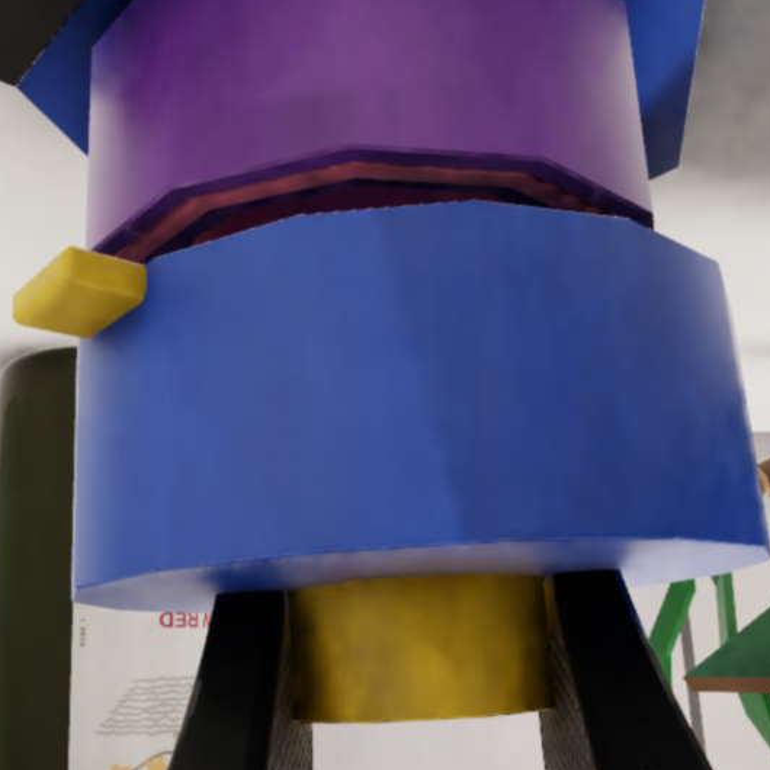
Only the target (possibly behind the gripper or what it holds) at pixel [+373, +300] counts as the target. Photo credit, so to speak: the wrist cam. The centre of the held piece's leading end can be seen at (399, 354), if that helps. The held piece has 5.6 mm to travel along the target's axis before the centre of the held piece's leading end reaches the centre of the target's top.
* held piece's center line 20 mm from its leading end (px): (410, 527)
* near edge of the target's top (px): (360, 147)
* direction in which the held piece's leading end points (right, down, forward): [-0.05, -0.97, 0.24]
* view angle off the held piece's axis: 71°
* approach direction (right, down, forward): [-0.04, -0.97, 0.24]
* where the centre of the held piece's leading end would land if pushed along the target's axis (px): (396, 309)
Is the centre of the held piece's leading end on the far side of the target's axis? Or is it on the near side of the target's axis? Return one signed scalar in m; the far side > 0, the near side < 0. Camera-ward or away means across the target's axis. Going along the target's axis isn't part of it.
0.0031
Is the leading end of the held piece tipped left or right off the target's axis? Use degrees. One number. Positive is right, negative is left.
-1
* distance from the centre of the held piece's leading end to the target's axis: 0.0041 m
